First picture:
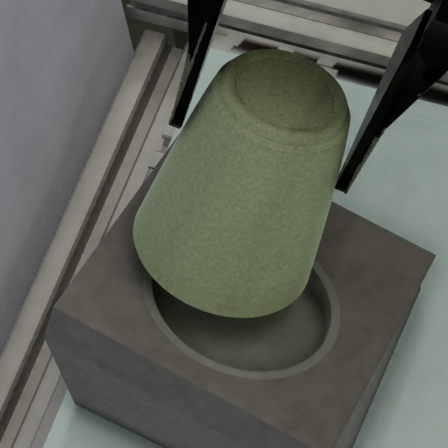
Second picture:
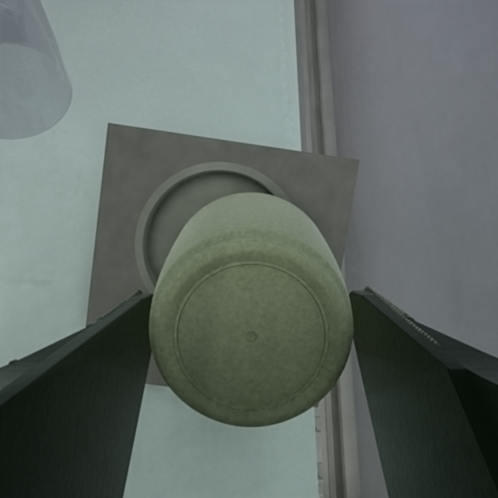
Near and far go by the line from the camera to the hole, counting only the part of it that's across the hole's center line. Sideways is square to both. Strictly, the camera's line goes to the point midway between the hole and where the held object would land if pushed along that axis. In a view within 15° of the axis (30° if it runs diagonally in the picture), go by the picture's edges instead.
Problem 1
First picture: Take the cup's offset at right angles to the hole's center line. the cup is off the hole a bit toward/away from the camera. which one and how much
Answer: away, 12 mm

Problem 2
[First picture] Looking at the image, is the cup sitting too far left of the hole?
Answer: Yes

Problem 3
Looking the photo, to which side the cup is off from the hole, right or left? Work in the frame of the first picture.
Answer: Left

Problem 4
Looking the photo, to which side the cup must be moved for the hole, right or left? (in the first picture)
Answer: Right

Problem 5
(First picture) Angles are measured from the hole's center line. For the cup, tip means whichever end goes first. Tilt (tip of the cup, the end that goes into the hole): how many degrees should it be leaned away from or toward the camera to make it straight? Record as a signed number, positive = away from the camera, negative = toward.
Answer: 1.6°
